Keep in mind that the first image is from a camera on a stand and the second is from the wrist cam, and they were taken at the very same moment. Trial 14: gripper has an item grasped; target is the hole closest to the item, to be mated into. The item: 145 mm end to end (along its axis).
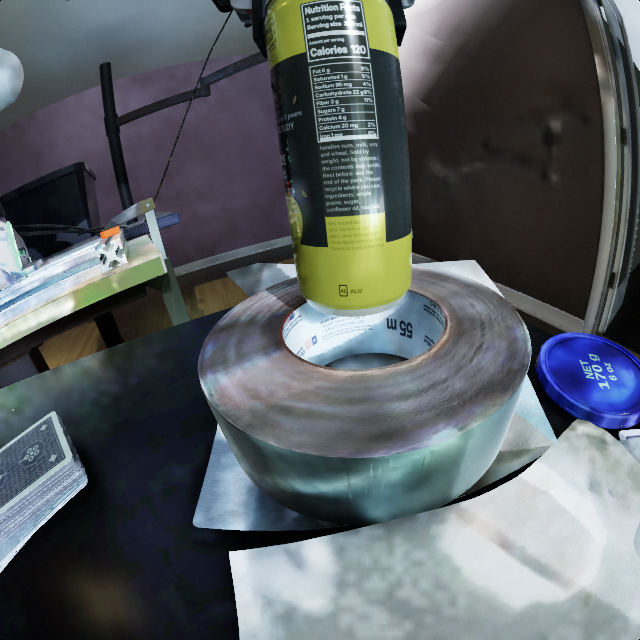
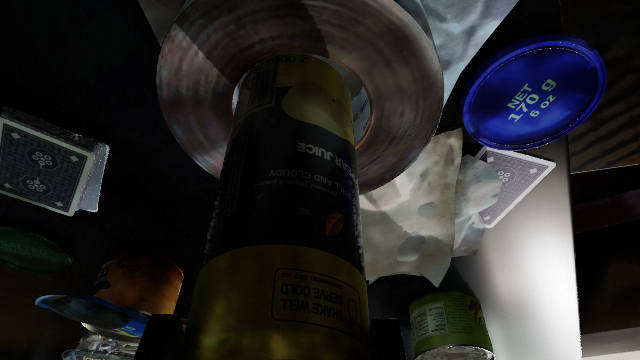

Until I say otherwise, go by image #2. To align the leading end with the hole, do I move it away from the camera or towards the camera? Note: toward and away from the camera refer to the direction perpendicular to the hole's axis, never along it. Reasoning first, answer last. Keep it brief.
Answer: Image #2: leading end at (296, 94), hole at (301, 114)
Image #1: leading end at (355, 294), hole at (362, 318)
Let g be the gap along the axis, d the offset away from image #2's camera, and s the offset to the right in image #2
s ≈ -3.8 mm
In image #2 it looks -9.8 mm out along the axis: 0.62 g + 0.79 d + 0.01 s = -9.8
In image #1 it looks 12.5 mm out along the axis: 0.88 g - 0.48 d - 0.03 s = 12.5
Solving: g = 5.1 mm, d = -16.4 mm
Answer: away

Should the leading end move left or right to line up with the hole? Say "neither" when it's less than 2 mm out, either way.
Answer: right

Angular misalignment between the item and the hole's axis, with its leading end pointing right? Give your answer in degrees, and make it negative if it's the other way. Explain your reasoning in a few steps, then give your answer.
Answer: Leading end at (296, 94)
50 mm back along its center line: (291, 164)
If it were straight, that would be at (287, 163)
The difference has a component of 3.5 px right
At about 2.34 px/mm, that's 3.5 / 2.34 = 1.5 mm
Its back end leans asin(1.5 / 50) = 2° that way, so its leading end points left
Answer: -2
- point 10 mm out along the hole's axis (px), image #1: (361, 299)
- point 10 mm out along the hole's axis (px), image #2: (299, 126)
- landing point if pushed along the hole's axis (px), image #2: (296, 89)
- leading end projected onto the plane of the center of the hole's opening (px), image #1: (356, 303)
